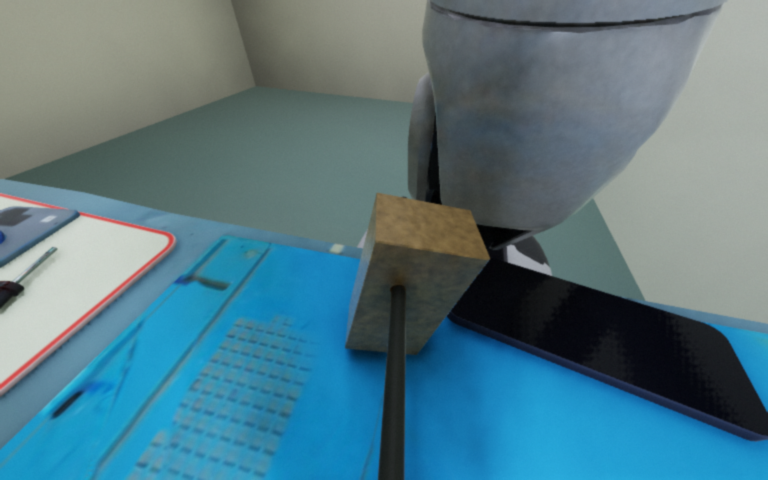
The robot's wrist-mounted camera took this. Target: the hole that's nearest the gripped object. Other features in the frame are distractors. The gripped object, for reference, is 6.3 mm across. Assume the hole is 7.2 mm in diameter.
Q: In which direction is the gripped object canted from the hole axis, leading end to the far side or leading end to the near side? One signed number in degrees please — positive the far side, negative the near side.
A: 10.1
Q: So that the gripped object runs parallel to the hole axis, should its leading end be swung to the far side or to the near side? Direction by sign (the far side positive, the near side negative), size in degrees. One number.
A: -10.1
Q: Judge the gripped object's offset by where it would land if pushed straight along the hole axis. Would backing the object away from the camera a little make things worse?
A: No
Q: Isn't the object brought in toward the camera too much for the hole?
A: Yes
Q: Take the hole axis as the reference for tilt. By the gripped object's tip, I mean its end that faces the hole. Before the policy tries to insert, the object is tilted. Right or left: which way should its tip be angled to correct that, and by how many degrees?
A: Left, 4.0 degrees
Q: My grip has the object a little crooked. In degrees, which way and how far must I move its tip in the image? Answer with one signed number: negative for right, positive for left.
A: 4.0°
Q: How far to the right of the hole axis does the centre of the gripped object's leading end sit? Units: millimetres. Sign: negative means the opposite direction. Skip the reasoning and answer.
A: 0
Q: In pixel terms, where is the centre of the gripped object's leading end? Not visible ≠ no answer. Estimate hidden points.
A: x=398, y=287
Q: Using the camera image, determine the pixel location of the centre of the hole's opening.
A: x=397, y=289
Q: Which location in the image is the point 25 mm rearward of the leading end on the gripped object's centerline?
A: x=396, y=336
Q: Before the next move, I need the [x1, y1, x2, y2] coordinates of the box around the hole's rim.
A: [389, 285, 405, 294]
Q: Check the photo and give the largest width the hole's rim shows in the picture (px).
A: 16
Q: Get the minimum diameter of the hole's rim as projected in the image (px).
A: 9
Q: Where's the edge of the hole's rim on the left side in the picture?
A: x=389, y=290
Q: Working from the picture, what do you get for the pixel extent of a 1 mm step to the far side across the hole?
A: 1.3
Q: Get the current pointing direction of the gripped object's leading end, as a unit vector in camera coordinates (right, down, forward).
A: [0.08, -0.55, 0.83]
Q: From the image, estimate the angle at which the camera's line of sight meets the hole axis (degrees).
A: 54.7
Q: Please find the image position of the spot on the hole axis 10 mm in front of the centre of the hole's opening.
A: x=398, y=309
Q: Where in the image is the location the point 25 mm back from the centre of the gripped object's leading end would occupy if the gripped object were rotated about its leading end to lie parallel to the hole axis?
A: x=401, y=343
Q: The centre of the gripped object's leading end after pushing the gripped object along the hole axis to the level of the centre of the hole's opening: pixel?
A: x=398, y=286
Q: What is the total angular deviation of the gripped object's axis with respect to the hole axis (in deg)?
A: 10.8
